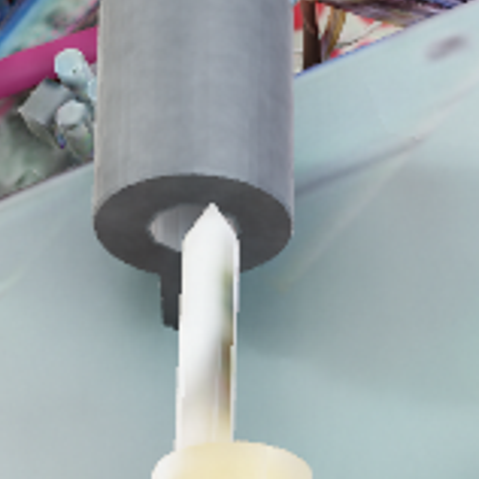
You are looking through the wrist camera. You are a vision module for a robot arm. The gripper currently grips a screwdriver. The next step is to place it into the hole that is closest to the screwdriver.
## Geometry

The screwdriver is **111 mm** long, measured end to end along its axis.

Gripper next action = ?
Swing the screwdriver's back end 6 degrees away from the viewer, pivoting on its leading end. Shift the screwdriver 2.0 mm to the left and 9.2 mm away from the viewer. Then push it straight in.

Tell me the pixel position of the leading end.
(212, 201)

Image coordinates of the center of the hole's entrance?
(193, 229)

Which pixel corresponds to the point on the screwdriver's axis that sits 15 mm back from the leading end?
(208, 328)

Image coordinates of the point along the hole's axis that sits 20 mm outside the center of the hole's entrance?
(190, 399)

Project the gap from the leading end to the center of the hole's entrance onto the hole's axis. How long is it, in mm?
2.1 mm

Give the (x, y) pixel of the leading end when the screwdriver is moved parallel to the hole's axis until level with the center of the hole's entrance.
(212, 183)

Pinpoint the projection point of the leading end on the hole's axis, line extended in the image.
(192, 247)
